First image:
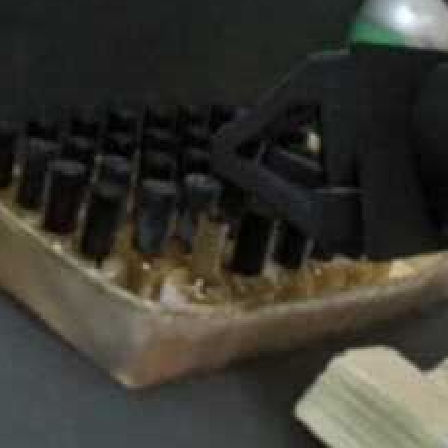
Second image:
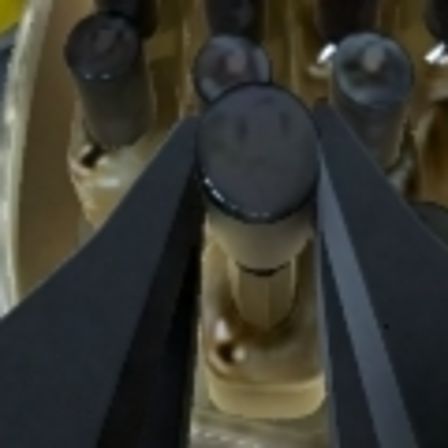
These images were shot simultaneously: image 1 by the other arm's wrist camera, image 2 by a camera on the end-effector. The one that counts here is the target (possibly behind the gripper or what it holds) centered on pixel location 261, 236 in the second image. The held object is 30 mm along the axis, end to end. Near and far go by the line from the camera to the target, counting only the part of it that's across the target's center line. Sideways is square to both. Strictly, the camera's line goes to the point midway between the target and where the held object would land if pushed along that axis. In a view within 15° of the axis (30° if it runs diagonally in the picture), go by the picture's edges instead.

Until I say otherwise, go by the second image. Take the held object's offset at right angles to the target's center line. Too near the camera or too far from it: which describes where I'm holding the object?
Too near the camera.
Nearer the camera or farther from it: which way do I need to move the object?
Farther from it.
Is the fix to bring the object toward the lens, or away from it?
Away from the lens, 2.6 mm.
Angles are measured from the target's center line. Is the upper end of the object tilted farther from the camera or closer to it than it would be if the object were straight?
closer
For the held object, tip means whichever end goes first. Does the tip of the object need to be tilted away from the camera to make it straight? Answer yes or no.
no
